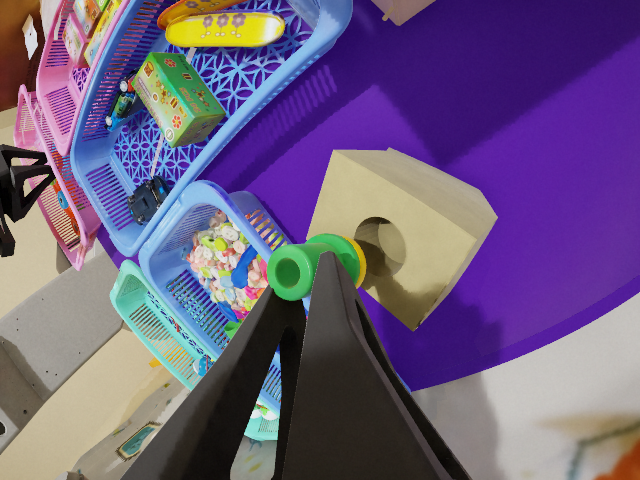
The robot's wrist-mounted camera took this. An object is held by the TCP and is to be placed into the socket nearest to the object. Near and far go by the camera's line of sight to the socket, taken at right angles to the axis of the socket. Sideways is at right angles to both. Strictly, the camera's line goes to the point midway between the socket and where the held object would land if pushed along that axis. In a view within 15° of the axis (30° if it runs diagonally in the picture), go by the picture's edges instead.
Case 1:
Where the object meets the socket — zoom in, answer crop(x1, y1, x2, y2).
crop(210, 140, 460, 390)
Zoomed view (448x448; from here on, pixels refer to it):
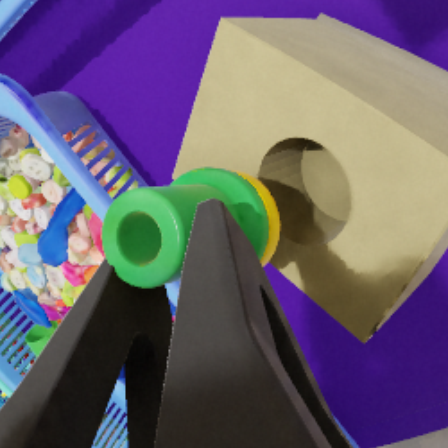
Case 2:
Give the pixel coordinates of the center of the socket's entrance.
x=301, y=192
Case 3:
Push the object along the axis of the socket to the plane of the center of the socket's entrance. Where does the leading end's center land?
x=280, y=201
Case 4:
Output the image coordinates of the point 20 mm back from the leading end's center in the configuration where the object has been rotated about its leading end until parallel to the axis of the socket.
x=154, y=257
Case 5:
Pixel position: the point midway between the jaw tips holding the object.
x=179, y=245
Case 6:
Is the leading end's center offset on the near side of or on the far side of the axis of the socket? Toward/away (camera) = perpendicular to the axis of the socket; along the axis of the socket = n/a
Far side
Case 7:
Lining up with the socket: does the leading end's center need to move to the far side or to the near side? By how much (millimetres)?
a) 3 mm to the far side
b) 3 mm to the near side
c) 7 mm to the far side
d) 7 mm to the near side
d
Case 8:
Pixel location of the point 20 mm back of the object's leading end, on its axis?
x=177, y=233
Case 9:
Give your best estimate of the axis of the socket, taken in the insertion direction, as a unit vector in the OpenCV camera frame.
[0.70, -0.23, 0.68]
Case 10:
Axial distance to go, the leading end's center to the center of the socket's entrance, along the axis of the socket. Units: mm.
18 mm
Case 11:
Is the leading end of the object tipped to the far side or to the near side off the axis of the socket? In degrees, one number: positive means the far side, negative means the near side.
21
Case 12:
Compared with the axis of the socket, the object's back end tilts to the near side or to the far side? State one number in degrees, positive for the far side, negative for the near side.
-21
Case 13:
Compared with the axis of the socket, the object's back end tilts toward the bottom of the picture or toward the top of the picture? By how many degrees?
6 degrees up
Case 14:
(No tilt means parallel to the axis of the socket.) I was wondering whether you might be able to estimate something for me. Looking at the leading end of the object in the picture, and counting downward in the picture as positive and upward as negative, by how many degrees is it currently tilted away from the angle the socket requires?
+6°
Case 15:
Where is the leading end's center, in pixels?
x=228, y=224
